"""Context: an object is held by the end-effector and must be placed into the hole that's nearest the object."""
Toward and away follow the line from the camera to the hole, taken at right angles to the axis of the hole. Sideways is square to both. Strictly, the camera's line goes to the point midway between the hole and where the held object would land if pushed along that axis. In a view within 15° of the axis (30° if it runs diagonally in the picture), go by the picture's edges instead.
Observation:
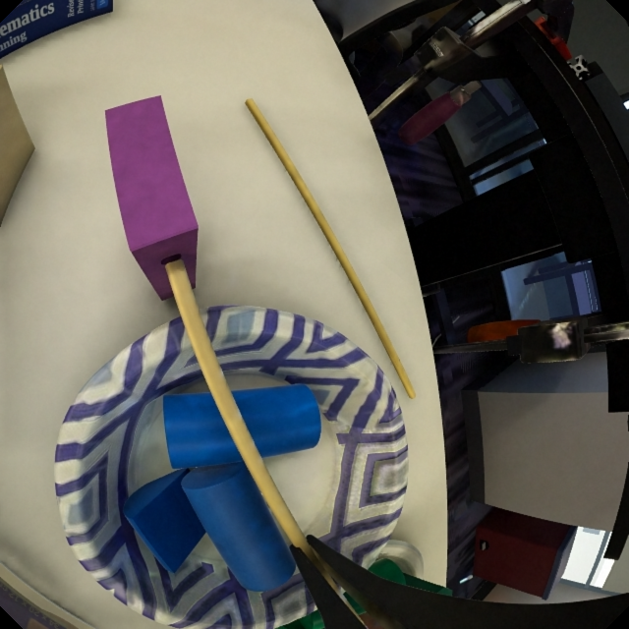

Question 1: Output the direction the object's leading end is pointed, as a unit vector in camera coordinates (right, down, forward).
[-0.33, -0.94, -0.09]
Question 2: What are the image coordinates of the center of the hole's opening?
(171, 259)
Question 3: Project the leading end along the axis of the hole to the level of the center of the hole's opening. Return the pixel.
(171, 254)
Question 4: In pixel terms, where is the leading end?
(173, 263)
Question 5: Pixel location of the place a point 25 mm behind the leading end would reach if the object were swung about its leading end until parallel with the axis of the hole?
(207, 351)
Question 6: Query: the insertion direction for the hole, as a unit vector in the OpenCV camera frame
[-0.38, -0.92, -0.05]
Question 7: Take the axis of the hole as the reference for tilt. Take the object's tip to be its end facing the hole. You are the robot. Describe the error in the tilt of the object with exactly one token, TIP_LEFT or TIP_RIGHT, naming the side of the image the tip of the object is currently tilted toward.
TIP_RIGHT
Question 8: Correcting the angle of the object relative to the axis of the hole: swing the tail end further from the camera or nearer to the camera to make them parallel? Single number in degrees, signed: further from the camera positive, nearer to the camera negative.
-4
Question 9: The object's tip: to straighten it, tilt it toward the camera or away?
Away, by 4°.
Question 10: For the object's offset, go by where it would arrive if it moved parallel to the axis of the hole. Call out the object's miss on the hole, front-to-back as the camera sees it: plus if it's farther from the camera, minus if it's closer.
-3.8 mm
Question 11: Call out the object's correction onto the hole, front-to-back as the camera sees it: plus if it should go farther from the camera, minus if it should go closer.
+3.8 mm
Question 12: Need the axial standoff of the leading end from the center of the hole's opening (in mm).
2.4
